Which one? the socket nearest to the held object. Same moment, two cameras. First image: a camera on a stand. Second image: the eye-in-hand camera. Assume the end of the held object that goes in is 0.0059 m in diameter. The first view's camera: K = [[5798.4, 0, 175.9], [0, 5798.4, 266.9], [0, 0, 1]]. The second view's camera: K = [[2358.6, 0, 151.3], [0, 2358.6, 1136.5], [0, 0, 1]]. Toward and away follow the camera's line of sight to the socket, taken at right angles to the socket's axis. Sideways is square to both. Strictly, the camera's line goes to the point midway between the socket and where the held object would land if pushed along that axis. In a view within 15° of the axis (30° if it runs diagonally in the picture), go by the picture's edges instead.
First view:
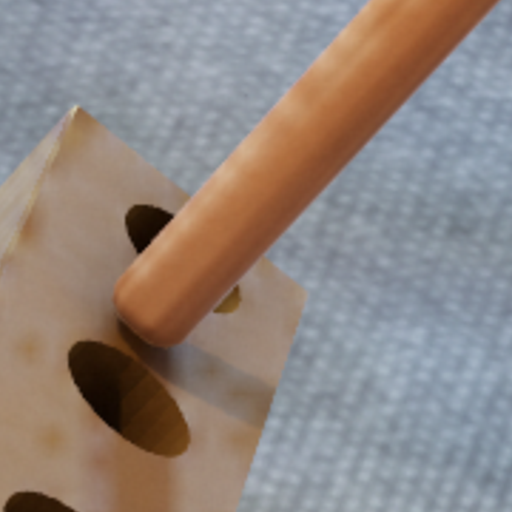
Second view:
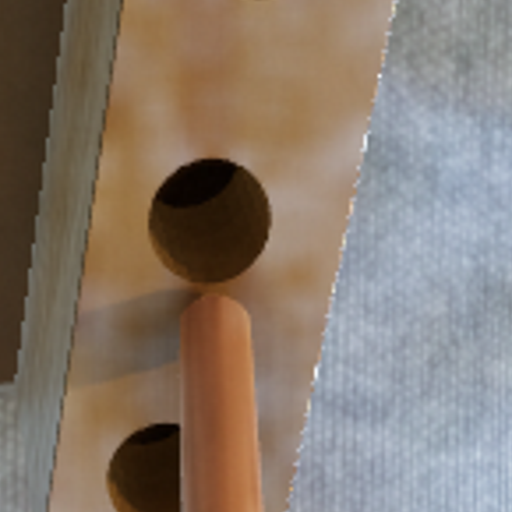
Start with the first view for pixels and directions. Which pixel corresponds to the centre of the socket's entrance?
(129, 398)
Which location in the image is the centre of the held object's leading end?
(135, 327)
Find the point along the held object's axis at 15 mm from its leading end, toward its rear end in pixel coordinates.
(294, 153)
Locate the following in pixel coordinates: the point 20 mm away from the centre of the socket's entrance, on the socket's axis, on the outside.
(331, 181)
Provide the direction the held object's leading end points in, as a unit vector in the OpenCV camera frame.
[-0.67, 0.73, 0.15]
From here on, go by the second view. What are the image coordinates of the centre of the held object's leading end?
(214, 316)
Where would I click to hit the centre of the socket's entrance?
(209, 222)
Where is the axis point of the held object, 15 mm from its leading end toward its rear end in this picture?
(219, 438)
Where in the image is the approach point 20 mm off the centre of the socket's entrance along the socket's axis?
(241, 315)
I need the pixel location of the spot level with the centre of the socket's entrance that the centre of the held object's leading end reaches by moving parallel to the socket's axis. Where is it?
(213, 313)
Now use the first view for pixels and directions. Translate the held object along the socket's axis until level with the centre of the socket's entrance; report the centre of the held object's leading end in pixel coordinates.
(128, 335)
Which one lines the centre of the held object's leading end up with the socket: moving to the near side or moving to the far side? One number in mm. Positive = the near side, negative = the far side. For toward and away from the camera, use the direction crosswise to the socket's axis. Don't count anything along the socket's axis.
+6.7
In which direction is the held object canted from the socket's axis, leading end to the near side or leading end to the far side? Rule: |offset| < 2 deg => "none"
near side
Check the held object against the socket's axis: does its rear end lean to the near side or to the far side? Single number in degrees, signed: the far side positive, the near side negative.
+16
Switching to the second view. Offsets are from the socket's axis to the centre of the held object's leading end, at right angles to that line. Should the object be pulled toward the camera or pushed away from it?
pulled
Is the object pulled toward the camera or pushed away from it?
pushed
